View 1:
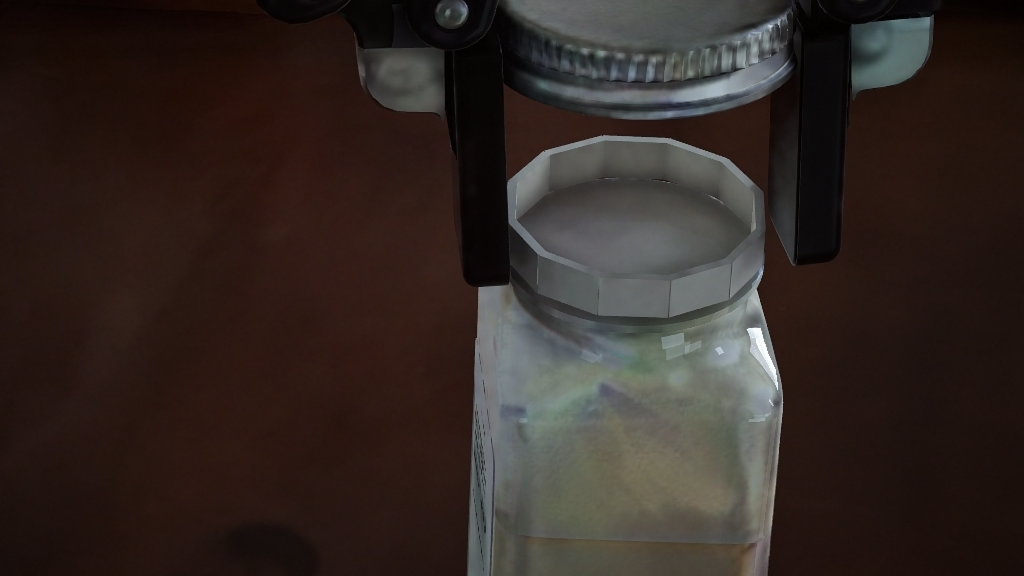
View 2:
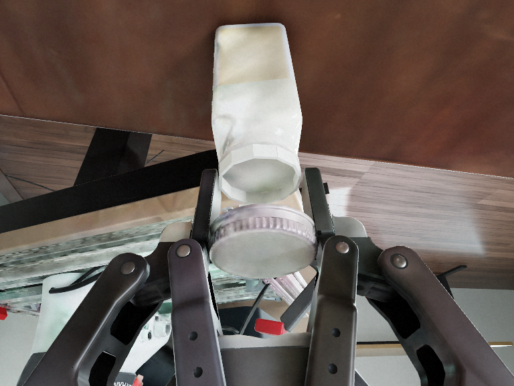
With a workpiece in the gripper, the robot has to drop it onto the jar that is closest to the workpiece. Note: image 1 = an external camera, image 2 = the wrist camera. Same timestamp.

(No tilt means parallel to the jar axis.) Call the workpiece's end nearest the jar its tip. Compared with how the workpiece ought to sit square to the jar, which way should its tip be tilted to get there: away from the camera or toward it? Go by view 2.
Toward it
